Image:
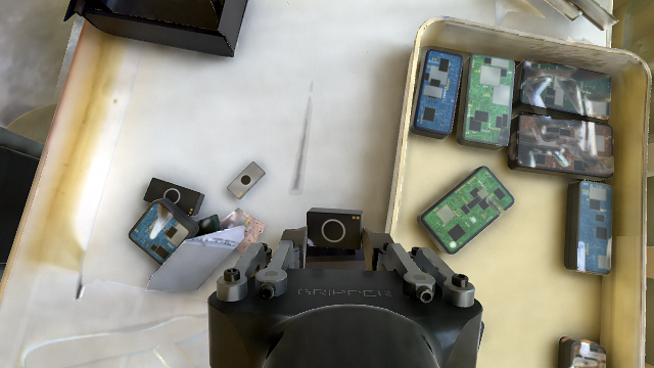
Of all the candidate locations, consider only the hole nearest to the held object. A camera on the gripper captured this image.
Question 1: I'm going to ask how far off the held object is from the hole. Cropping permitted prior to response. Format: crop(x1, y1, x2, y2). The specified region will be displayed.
crop(260, 160, 410, 310)
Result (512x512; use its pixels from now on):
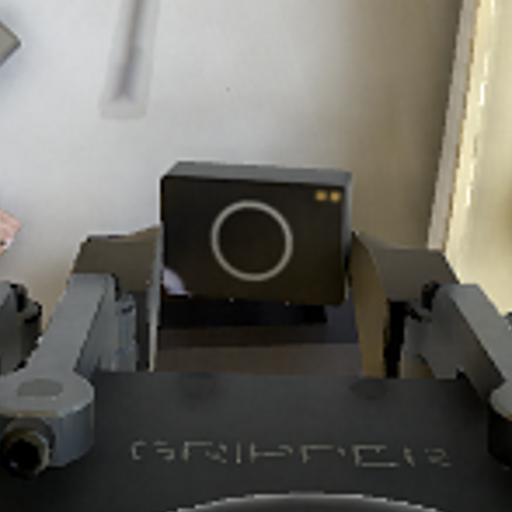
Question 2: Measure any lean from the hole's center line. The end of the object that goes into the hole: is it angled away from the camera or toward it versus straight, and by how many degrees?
Toward the camera, 4°
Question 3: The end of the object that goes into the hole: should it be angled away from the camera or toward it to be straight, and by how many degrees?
Away from the camera, 4°
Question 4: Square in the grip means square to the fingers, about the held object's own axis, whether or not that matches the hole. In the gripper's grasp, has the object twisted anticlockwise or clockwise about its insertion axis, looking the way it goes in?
Clockwise
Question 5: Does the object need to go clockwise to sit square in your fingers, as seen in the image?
No
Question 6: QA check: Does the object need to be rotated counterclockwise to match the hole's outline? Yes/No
Yes
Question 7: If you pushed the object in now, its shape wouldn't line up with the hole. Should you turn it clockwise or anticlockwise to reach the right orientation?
Turn it anticlockwise.
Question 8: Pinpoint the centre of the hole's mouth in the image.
[232, 313]
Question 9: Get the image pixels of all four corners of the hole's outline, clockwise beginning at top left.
[140, 302], [322, 296], [327, 323], [137, 330]
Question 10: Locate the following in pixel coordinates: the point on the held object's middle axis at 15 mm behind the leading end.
[256, 217]
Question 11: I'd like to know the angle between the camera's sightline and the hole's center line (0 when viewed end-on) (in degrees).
63 deg
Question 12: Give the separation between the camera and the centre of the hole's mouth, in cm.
24.2 cm
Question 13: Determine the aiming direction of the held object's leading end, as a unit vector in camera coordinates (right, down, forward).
[0.00, 0.98, 0.20]
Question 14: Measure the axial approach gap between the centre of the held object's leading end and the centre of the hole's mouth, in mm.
4.8 mm
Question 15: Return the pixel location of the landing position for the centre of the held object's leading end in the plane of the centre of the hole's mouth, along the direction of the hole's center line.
[257, 313]
